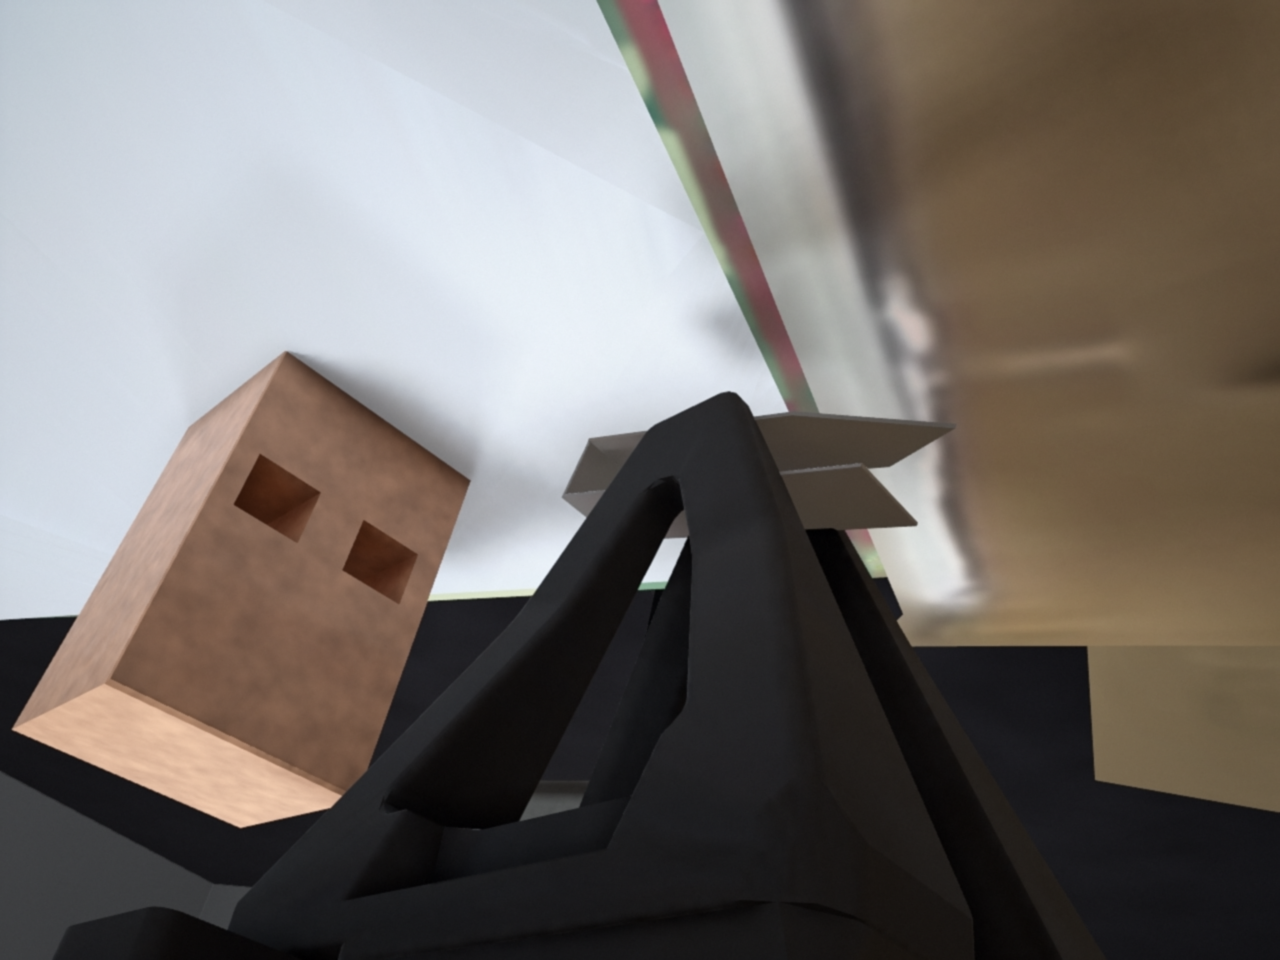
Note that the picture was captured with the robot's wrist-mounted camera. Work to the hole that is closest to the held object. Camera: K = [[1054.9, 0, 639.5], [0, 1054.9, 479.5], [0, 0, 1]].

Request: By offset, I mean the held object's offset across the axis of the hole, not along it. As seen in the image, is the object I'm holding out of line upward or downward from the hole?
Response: downward

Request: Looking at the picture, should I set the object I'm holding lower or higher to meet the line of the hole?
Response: higher

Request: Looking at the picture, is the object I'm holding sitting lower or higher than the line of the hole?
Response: lower

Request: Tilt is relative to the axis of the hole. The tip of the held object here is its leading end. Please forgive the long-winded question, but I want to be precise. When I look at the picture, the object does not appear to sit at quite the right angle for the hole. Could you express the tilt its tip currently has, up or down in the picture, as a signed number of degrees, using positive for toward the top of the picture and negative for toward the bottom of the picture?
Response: +12°

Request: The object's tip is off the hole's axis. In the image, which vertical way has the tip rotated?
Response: Up

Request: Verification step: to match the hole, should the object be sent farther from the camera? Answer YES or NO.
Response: YES

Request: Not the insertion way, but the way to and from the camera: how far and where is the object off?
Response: 4.5 mm too close to the camera

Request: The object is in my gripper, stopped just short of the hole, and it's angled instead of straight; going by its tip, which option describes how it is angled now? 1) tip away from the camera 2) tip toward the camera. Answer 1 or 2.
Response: 1
